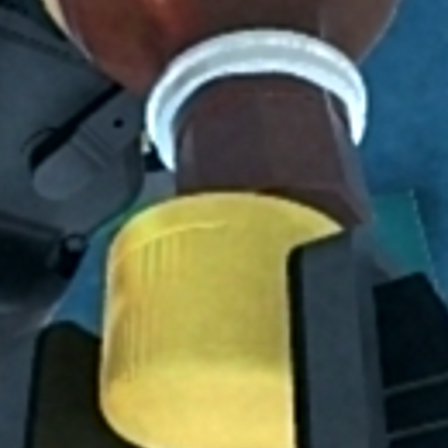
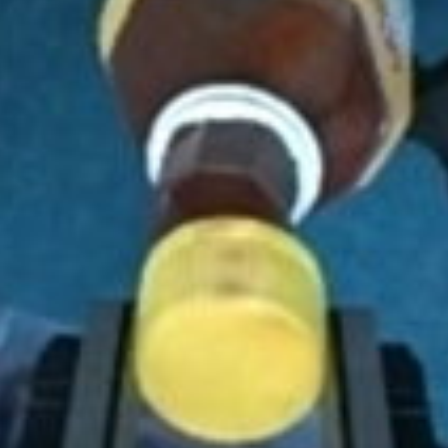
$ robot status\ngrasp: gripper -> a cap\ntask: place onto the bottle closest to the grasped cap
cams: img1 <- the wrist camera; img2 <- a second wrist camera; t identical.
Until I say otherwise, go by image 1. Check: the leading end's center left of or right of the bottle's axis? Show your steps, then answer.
Leading end at (236, 264), bottle at (278, 236)
Gap along the axis ≈ 6.9 mm
Pushed straight on, it lands at (230, 216)
Its miss has a component of 45.0 px left
Scale that way ≈ 8.12 px/mm
Offset = 45.0 / 8.12 = 5.5 mm
So: Left
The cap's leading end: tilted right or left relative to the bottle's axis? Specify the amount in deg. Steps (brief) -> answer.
Leading end at (236, 264)
10 mm back along its center line: (237, 340)
If it were straight, that would be at (246, 341)
The difference has a component of 9.0 px left
At about 9.01 px/mm, that's 9.0 / 9.01 = 1.0 mm
Its back end leans asin(1.0 / 10) = 6° that way, so its leading end points right
So: Right, 6 deg
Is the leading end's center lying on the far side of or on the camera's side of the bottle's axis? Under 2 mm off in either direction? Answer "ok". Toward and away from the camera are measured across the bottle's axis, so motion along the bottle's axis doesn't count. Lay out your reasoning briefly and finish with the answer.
Image 1: leading end at (236, 264), bottle at (278, 236)
Image 2: leading end at (229, 292), bottle at (220, 226)
Let g be the gap along the axis, d the offset away from image 1's camera, and s the offset to the right in image 1
s ≈ -5.5 mm
In image 1 it looks 2.4 mm out along the axis: 0.85 g + 0.53 d + 0.01 s = 2.4
In image 2 it looks 10.0 mm out along the axis: 0.54 g - 0.81 d - 0.24 s = 10.0
Solving: g = 6.8 mm, d = -6.2 mm
So: Camera's side
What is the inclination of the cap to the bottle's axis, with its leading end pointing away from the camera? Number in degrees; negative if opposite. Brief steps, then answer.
Leading end at (236, 264)
10 mm back along its center line: (237, 340)
If it were straight, that would be at (246, 341)
The difference has a component of 1.4 px towards the camera
At about 3.96 px/mm, that's 1.4 / 3.96 = 0.4 mm
Its back end leans asin(0.4 / 10) = 2° that way, so its leading end points away from the camera
So: 2
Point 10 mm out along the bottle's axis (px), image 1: (289, 305)
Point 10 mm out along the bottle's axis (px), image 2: (213, 261)
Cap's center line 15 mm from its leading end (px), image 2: (226, 356)
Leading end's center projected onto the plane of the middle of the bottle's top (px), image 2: (233, 268)
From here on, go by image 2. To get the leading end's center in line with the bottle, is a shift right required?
No
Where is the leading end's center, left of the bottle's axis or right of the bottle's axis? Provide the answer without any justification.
Right
